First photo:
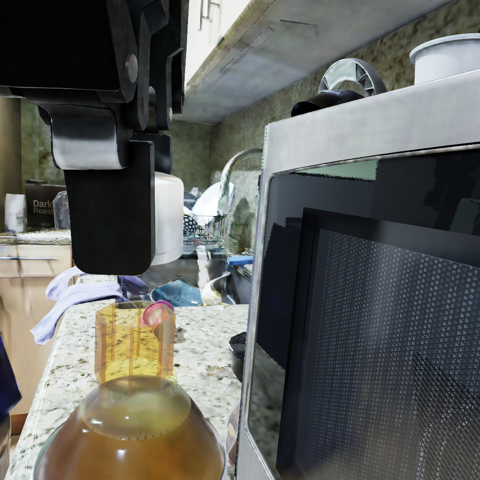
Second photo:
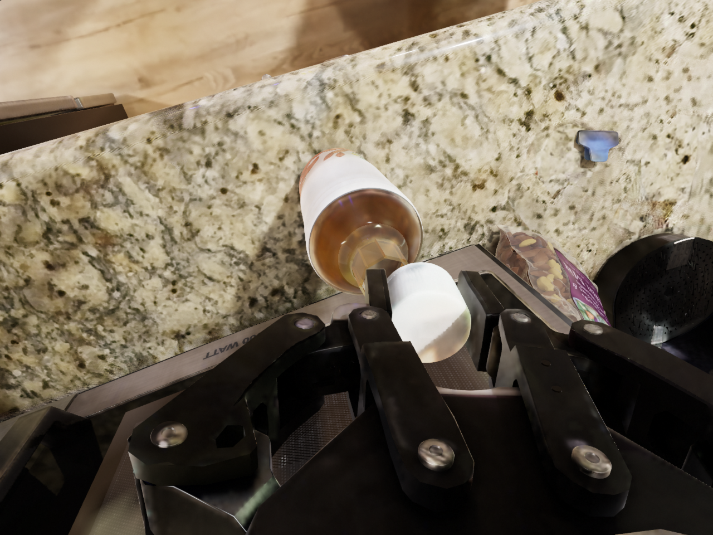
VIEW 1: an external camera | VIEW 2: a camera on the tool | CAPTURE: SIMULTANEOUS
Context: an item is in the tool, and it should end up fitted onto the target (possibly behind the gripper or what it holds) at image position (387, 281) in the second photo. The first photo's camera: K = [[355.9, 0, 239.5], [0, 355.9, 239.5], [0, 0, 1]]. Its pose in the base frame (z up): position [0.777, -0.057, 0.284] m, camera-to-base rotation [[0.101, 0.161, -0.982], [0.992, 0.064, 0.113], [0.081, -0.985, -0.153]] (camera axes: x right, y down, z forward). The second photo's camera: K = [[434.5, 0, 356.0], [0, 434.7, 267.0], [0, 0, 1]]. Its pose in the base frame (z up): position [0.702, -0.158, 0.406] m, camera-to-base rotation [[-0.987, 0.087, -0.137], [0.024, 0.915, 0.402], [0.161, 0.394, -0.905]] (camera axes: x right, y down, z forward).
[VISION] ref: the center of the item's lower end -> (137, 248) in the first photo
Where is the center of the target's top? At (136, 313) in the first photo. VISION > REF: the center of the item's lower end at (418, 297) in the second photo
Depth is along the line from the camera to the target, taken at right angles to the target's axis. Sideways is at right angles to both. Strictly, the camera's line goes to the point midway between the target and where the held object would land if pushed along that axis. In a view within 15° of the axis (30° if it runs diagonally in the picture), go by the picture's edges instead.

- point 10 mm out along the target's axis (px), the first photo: (137, 283)
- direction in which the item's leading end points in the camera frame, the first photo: [-0.13, 0.94, 0.30]
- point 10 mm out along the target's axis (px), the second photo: (392, 291)
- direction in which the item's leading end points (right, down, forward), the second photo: [0.00, -0.43, 0.90]
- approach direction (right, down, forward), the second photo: [-0.16, -0.39, 0.91]
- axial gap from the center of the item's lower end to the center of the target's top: 19.8 mm
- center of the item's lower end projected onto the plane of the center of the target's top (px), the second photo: (405, 276)
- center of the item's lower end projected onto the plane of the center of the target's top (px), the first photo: (135, 304)
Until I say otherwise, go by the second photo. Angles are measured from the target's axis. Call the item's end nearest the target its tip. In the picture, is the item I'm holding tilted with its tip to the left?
No
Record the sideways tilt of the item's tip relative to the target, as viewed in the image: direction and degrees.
Right, 9°
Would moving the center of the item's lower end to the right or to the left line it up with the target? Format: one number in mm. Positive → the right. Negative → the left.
-7.9
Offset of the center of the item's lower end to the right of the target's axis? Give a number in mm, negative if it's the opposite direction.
7.9
